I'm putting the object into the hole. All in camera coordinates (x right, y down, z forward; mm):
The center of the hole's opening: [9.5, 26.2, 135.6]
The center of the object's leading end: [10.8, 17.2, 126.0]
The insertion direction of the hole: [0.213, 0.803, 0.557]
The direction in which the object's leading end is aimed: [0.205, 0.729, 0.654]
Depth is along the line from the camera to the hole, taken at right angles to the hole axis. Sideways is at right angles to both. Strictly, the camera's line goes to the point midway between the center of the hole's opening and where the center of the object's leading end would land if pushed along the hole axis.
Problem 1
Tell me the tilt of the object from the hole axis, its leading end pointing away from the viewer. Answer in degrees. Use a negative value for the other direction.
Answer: 7
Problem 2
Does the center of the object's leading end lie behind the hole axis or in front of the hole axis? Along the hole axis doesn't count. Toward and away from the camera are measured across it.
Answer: In front
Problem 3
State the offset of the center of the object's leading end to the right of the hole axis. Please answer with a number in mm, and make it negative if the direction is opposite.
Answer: 4
